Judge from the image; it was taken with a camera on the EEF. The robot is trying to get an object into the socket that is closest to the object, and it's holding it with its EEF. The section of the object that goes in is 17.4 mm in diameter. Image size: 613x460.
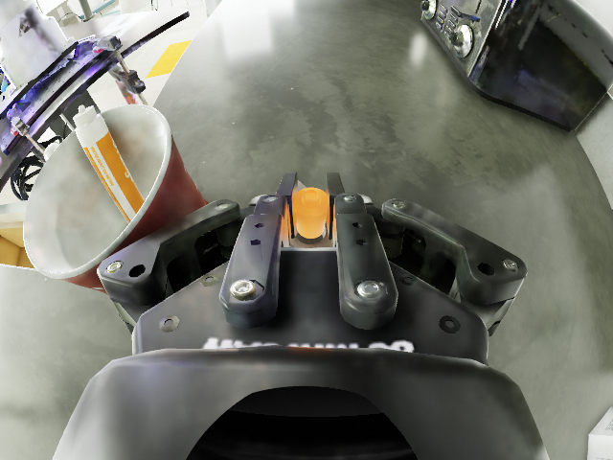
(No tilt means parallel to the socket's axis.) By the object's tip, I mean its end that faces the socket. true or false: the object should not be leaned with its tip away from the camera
false
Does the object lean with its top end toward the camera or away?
away
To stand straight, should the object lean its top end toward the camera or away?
toward
